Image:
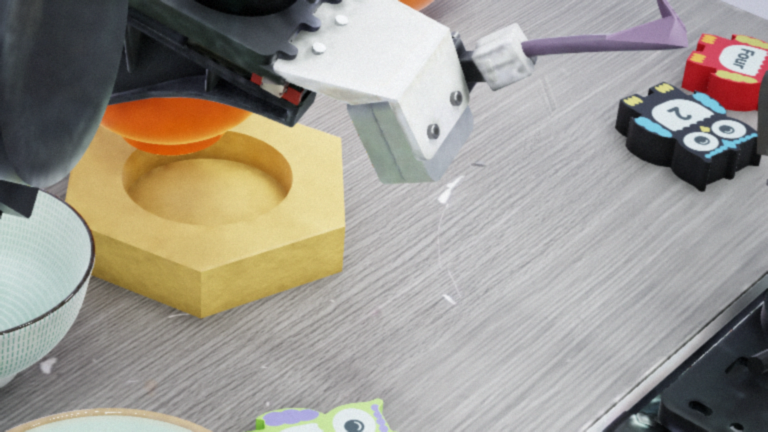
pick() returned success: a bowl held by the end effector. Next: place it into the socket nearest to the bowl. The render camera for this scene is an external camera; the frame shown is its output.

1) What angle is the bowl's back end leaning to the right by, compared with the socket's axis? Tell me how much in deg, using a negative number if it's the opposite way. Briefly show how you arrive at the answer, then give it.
Bottom at (172,125)
10 mm back along its center line: (172,107)
If it were straight, that would be at (172,107)
The difference has a component of 0.6 px to the left
At about 2.16 px/mm, that's 0.6 / 2.16 = 0.3 mm
Its back end leans asin(0.3 / 10) = 2° that way, so its bottom points to the right
Final answer: -2
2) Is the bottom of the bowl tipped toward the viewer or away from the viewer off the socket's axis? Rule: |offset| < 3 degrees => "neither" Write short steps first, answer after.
If it were straight, the bowl would be seen about 57° from end-on
It's seen about 56° from end-on
Its back end leans 57 - 56 = 1° toward the viewer, so its bottom points away from the viewer
Final answer: neither
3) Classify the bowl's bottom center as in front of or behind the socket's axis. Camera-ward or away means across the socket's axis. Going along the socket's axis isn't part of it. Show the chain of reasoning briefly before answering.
Bottom at (172,125), socket at (207,175)
Gap along the axis ≈ 21.2 mm
Pushed straight in, it lands at (172,162)
Its miss has a component of 12.6 px away from the viewer
Scale that way ≈ 1.18 px/mm
Offset = 12.6 / 1.18 = 10.7 mm
Final answer: Behind
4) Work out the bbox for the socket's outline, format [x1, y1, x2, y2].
[121, 129, 292, 225]
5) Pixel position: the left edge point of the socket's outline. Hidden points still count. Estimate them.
(121,174)
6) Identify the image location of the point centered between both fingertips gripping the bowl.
(116,101)
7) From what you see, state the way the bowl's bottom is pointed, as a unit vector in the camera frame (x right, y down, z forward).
[-0.04, 0.79, 0.61]
